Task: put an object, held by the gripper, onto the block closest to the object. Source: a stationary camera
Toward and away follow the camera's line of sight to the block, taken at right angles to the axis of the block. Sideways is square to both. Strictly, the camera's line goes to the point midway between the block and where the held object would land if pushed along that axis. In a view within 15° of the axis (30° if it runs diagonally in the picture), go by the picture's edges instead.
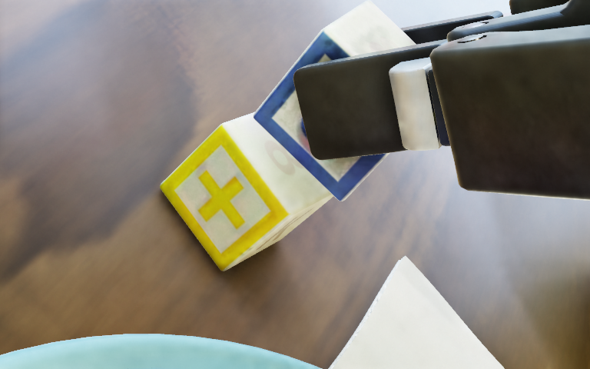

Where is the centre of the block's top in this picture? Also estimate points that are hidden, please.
(287, 154)
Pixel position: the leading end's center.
(319, 139)
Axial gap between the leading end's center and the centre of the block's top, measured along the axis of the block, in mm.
10.4 mm
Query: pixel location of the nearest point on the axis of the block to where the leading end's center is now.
(312, 131)
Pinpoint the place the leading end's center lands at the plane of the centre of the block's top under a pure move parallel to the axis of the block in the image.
(293, 162)
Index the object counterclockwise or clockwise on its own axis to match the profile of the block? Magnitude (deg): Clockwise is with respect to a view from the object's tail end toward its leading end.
8 degrees clockwise
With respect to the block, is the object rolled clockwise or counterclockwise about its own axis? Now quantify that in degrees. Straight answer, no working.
8 degrees counterclockwise
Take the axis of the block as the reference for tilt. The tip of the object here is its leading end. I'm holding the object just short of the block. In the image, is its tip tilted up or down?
Down
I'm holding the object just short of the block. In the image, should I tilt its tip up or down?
Up
